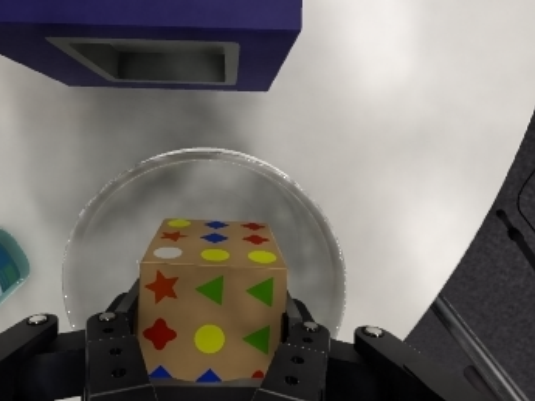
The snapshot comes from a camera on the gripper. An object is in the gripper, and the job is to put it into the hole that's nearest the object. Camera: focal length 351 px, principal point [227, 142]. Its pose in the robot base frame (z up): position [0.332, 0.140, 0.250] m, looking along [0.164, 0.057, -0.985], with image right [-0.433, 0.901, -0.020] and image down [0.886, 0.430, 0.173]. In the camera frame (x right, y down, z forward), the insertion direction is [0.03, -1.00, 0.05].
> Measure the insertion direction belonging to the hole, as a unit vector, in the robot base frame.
[-0.89, -0.40, -0.22]
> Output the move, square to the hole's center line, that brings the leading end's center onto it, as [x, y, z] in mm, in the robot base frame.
[10.7, -24.5, 1.0]
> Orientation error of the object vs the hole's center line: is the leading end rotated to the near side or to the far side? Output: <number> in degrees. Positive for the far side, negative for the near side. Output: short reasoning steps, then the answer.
If it were straight, the object would be seen about 102° from end-on
It's seen about 110° from end-on
Its rear end leans 110 - 102 = 8° to the far side, so its leading end points to the near side
Answer: -8
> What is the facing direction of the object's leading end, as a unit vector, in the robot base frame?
[-0.91, -0.40, -0.09]
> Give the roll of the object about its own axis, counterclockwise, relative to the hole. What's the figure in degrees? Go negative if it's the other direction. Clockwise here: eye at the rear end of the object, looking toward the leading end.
-2
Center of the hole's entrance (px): [160, 66]
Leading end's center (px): [215, 237]
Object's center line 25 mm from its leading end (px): [213, 292]
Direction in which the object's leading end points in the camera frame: [0.04, -1.00, -0.08]
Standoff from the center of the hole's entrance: 74.0 mm
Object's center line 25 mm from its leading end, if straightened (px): [213, 295]
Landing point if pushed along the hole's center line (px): [220, 68]
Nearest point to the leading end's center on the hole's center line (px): [153, 235]
